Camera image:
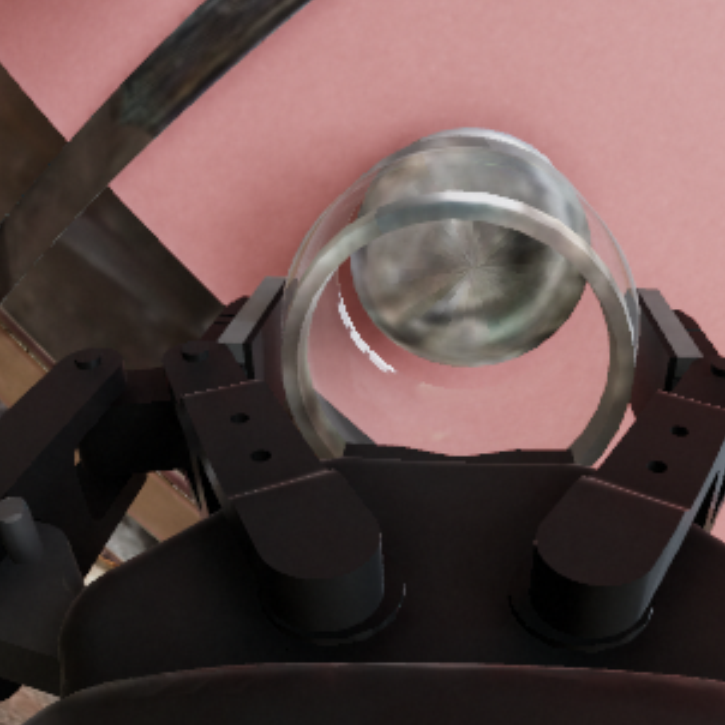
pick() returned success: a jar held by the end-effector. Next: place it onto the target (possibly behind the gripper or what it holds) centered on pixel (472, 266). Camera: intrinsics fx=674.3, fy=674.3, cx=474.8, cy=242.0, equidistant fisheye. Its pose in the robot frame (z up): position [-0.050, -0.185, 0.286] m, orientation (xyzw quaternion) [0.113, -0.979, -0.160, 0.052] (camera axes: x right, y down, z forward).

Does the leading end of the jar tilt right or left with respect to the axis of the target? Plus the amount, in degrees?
Right, 3°

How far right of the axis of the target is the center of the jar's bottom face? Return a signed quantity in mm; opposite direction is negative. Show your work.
Leading end at [463, 275], target at [472, 266]
Gap along the axis ≈ 6.5 mm
Pushed straight on, it lands at [462, 267]
Its miss has a component of 10.4 px left
Scale that way ≈ 3.6 px/mm
Offset = 10.4 / 3.6 = 2.9 mm
Answer: -2.9

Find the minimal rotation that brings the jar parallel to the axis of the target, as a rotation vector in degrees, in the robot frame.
[-3, -5, 0]

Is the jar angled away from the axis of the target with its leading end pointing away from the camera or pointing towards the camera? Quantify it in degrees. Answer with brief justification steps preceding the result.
If it were straight, the jar would be seen about 22° from end-on
It's seen about 17° from end-on
Its back end leans 22 - 17 = 5° towards the camera, so its leading end points away from the camera
Answer: Away, 5°

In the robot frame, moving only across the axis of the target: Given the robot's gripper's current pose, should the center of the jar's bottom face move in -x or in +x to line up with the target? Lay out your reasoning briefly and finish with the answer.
Move right ≈ 2.9 mm, along [-0.93, -0.37, 0.00]
Move away from the camera ≈ 0.3 mm, along [-0.37, 0.93, 0.00]
x: 2.9 × -0.93 + 0.3 × -0.37 = -2.8 mm
Answer: -x

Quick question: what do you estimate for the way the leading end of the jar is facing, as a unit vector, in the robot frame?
[-0.08, 0.06, -0.99]
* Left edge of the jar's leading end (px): [335, 292]
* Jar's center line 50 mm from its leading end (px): [458, 350]
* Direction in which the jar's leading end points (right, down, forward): [0.00, -0.25, 0.97]
